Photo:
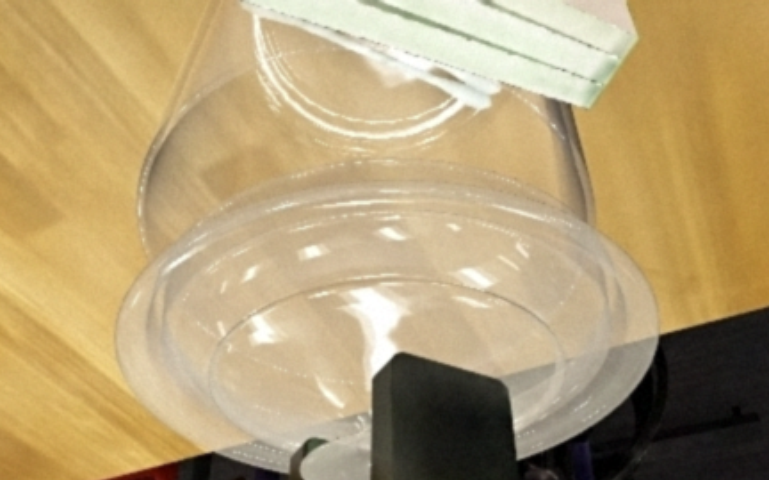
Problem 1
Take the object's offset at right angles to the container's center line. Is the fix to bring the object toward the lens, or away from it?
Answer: Toward the lens, 1.5 mm.
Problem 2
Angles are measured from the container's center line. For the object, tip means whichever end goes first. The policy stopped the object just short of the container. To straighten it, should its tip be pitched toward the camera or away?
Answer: Its tip should be pitched away from the camera.
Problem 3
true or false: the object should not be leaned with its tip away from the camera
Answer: false
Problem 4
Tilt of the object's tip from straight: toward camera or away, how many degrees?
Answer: Toward, 6°
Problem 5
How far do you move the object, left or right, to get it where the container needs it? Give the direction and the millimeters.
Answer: 4.6 mm left
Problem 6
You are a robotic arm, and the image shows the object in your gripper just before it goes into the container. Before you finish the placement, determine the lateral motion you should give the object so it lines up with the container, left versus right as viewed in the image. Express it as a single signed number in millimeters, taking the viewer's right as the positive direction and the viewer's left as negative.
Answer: -4.6 mm
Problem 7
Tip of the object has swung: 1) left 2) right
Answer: 1
